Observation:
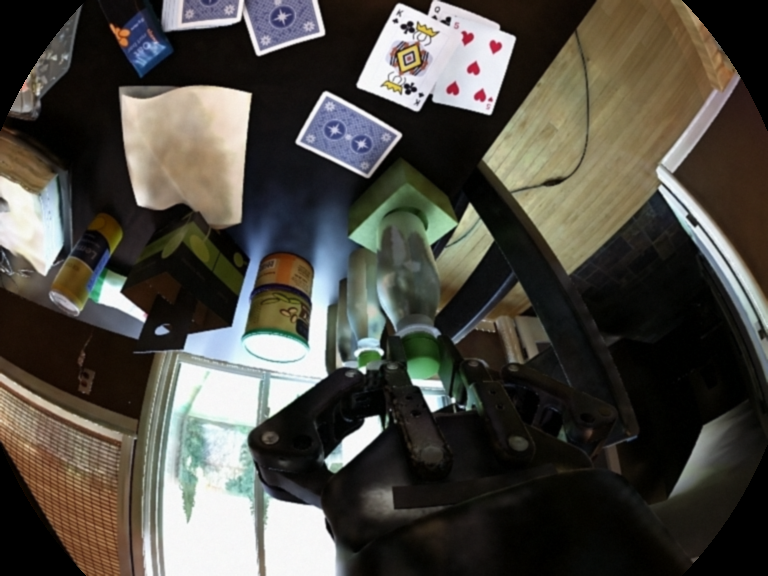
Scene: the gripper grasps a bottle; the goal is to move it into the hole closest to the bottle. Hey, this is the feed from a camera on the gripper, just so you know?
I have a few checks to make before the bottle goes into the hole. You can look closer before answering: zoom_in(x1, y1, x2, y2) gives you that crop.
zoom_in(260, 170, 510, 420)
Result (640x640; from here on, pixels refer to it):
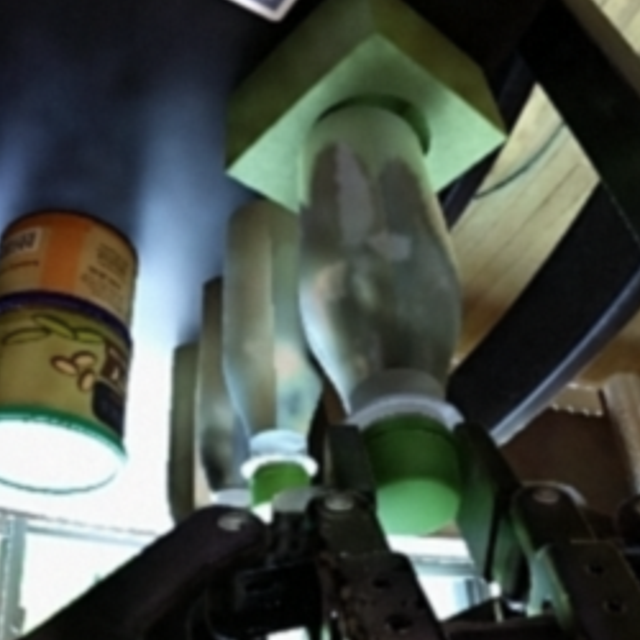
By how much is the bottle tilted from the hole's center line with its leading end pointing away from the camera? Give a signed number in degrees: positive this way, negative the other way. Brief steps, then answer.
If it were straight, the bottle would be seen about 42° from end-on
It's seen about 28° from end-on
Its tail end leans 42 - 28 = 14° closer to the camera, so its leading end points farther from the camera
Answer: +14
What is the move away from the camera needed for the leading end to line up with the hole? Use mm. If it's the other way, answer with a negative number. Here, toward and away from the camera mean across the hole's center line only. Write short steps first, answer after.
Leading end at x=360, y=162, hole at x=369, y=143
Gap along the axis ≈ 7.5 mm
Pushed straight in, it lands at x=358, y=150
Its miss has a component of 4.6 px farther from the camera
Scale that way ≈ 1.87 px/mm
Offset = 4.6 / 1.87 = 2.5 mm
Answer: -2.5
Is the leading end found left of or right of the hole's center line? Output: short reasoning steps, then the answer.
Leading end at x=360, y=162, hole at x=369, y=143
Gap along the axis ≈ 7.5 mm
Pushed straight in, it lands at x=358, y=150
Its miss has a component of 12.0 px left
Scale that way ≈ 2.49 px/mm
Offset = 12.0 / 2.49 = 4.8 mm
Answer: Left
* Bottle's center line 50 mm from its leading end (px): x=371, y=230
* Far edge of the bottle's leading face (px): x=369, y=213
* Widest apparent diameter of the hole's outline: 125 px
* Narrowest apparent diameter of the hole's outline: 94 px
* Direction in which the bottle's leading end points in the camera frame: [-0.02, -0.62, 0.78]
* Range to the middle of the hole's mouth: 29.4 cm
